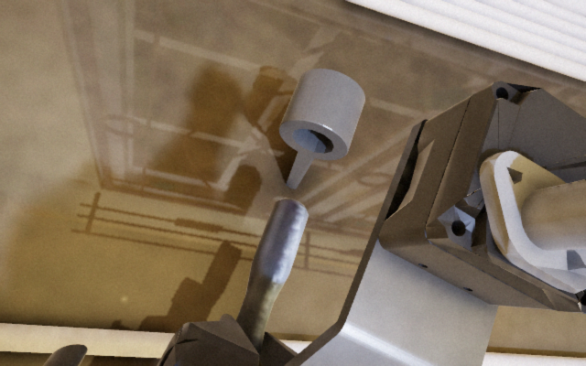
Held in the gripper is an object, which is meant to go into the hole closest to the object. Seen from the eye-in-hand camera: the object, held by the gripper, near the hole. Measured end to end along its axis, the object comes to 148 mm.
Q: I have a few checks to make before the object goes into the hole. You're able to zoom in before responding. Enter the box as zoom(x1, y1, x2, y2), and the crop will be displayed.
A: zoom(180, 60, 480, 360)
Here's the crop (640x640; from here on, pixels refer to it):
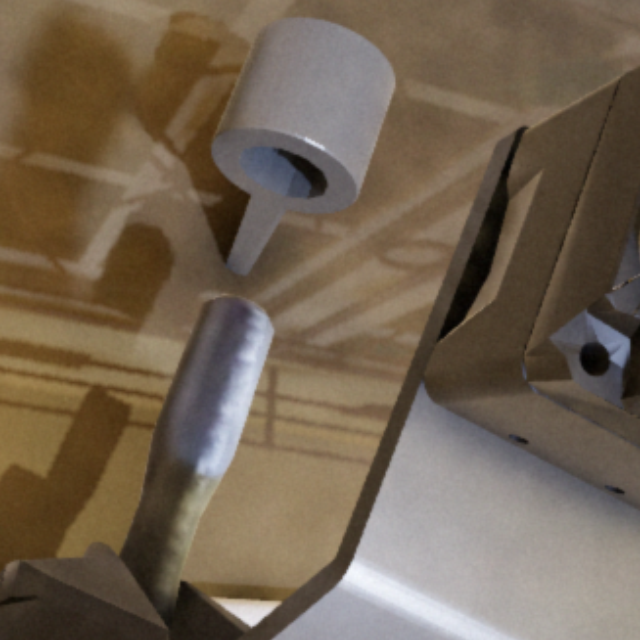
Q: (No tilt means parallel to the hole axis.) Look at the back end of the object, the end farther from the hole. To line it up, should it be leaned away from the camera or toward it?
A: Away
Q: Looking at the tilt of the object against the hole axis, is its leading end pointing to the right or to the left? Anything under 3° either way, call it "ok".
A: ok
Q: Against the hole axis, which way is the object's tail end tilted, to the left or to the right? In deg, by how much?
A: 1° right
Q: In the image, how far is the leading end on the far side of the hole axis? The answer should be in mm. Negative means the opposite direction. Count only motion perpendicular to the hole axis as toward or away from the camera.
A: 3.0
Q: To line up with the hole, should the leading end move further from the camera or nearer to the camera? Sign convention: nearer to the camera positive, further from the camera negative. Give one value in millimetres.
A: 3.0
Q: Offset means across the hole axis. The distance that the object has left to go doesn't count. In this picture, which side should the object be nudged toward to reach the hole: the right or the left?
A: It should be nudged toward the left.
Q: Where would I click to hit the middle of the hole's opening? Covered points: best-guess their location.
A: [283, 173]
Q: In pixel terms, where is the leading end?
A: [239, 312]
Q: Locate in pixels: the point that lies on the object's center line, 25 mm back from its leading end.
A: [204, 413]
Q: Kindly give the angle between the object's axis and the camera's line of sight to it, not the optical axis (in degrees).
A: 59
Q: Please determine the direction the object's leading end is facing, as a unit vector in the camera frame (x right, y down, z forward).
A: [0.28, -0.79, 0.55]
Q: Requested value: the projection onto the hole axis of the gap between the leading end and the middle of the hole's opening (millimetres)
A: 33.4
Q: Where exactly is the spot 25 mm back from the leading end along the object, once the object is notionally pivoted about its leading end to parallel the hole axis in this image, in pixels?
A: [198, 420]
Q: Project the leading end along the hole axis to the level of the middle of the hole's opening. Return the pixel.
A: [287, 181]
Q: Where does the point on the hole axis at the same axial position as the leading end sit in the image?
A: [233, 305]
